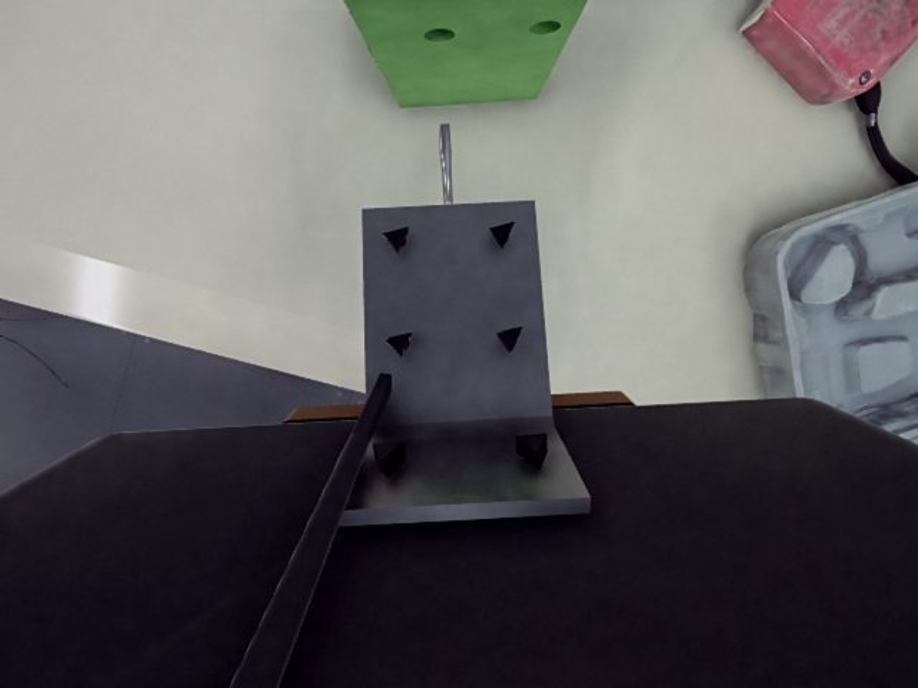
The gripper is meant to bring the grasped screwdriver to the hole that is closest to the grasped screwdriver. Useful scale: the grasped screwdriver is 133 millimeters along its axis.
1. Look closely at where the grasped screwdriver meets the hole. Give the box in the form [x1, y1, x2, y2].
[340, 0, 570, 230]
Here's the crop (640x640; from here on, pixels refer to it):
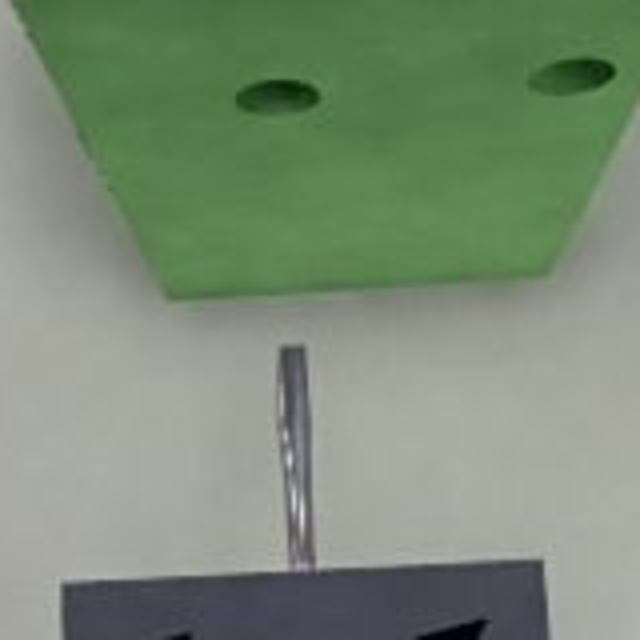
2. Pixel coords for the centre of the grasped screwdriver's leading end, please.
x=290, y=345
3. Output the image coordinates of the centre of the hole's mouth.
x=277, y=99
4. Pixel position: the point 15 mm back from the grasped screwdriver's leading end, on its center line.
x=298, y=494
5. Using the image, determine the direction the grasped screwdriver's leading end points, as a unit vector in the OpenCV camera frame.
[-0.05, -0.96, -0.28]
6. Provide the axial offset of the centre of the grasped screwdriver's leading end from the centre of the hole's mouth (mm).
23.3 mm
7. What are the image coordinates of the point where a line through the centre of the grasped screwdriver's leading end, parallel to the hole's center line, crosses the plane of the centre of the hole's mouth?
x=276, y=97
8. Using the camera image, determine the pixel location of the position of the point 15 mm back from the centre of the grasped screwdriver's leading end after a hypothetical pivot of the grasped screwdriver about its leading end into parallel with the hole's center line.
x=298, y=493
